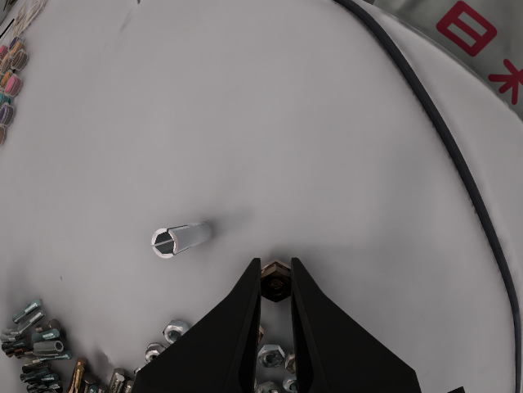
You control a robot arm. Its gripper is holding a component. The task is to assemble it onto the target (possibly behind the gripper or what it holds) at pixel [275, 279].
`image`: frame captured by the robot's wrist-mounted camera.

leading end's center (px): (275, 281)
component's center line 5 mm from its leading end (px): (275, 285)
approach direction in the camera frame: [0.05, 0.04, 1.00]
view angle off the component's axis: 25 degrees
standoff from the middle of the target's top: 1.3 mm
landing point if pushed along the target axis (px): (275, 280)
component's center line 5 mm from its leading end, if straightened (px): (276, 284)
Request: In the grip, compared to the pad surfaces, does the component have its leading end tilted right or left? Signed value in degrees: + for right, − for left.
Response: 0
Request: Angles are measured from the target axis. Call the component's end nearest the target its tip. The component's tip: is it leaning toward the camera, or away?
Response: toward
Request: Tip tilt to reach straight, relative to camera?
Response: 7° away from the camera.
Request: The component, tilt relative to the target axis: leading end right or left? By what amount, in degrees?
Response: right, 1 degree
